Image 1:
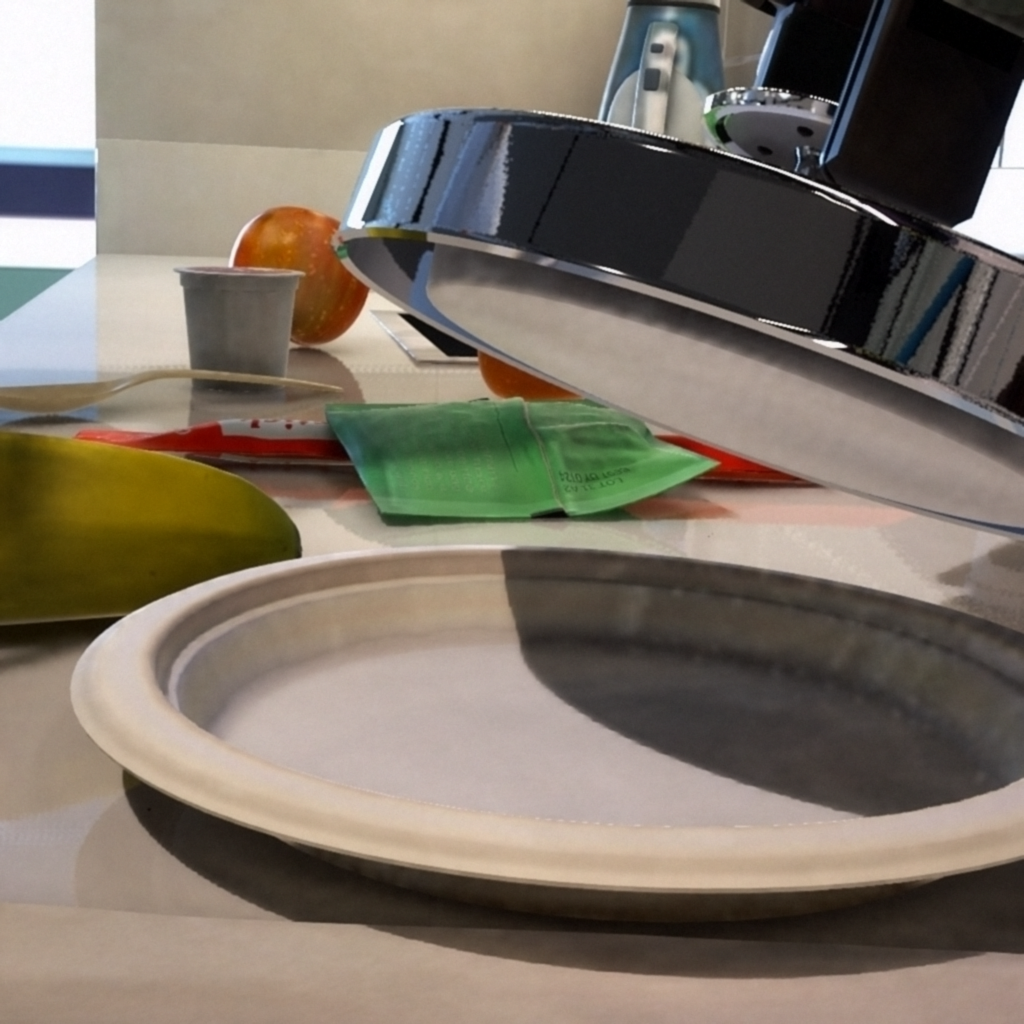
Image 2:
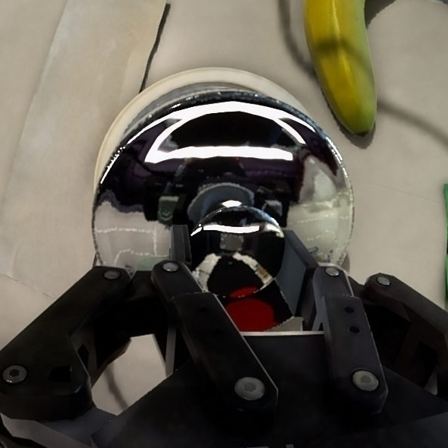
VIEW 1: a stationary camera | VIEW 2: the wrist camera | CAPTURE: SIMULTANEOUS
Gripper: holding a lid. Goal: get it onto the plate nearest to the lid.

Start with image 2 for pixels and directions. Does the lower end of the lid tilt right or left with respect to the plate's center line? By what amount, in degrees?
7.5° left
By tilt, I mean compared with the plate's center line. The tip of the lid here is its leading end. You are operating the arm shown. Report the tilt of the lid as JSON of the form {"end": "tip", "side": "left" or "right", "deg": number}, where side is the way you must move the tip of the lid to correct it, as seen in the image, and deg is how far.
{"end": "tip", "side": "right", "deg": 7.5}
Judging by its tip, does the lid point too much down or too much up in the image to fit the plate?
up
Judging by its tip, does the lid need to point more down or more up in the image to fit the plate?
down
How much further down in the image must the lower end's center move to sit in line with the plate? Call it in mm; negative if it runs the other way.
-21
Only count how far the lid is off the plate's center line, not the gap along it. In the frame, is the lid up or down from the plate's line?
It's down from the line in the frame.
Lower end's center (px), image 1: [739, 413]
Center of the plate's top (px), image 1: [604, 653]
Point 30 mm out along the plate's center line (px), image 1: [615, 451]
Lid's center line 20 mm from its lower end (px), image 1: [785, 288]
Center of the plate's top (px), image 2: [214, 183]
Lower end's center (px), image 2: [223, 218]
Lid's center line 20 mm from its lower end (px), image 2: [229, 233]
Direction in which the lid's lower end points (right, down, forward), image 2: [0.01, -0.39, 0.92]
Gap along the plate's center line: 35 mm
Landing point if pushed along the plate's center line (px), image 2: [224, 217]
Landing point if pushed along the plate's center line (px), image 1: [723, 637]
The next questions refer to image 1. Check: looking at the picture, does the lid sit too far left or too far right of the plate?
Too far right
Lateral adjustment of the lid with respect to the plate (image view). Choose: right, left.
Left
